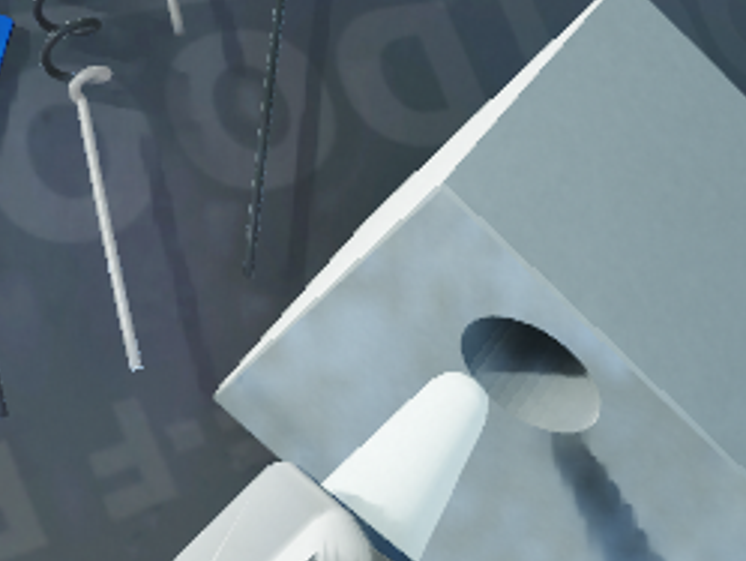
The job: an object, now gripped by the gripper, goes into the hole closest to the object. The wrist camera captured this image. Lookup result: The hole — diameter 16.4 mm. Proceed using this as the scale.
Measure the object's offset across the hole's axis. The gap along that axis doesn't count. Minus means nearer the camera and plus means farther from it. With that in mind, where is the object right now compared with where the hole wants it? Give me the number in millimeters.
-4.0 mm
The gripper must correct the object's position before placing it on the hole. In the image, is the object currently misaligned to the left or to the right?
To the left
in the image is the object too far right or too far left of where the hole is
too far left
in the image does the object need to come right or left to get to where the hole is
right
